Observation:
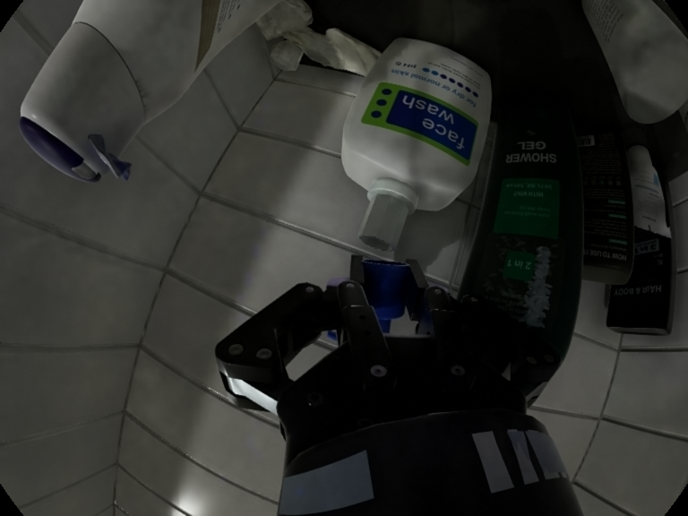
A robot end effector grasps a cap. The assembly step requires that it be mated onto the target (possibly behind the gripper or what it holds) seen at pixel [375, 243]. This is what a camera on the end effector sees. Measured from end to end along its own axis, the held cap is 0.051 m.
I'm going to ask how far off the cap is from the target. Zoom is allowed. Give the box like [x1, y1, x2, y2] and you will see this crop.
[320, 190, 450, 320]
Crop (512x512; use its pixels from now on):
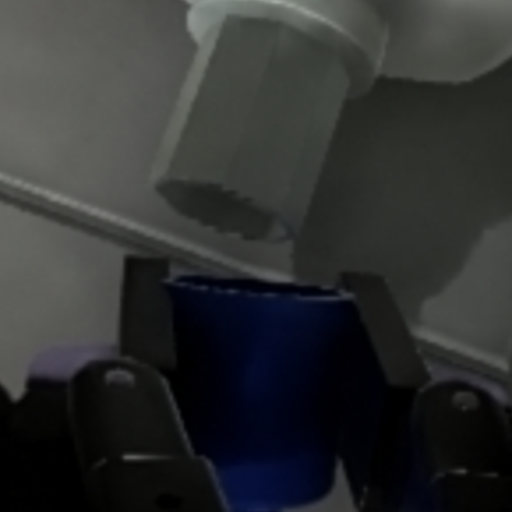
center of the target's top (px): (220, 211)
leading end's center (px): (257, 285)
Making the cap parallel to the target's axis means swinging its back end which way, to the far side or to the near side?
near side
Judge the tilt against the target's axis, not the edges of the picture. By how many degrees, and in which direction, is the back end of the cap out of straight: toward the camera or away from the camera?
18°, away from the camera
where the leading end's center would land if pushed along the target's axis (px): (278, 227)
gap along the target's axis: 9.8 mm
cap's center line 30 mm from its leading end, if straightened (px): (188, 473)
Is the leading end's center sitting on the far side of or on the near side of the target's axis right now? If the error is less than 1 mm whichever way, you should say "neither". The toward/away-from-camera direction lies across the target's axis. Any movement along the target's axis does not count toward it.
near side
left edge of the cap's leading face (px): (157, 277)
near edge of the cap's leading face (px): (267, 295)
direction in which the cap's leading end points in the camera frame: [0.07, -0.99, -0.07]
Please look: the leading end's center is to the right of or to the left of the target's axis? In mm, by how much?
right, 9.2 mm
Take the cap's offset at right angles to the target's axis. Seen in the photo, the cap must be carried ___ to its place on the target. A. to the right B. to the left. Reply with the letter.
B
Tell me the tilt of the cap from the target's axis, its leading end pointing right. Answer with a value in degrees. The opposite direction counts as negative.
-15
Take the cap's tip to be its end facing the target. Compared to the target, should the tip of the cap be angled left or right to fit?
Right.
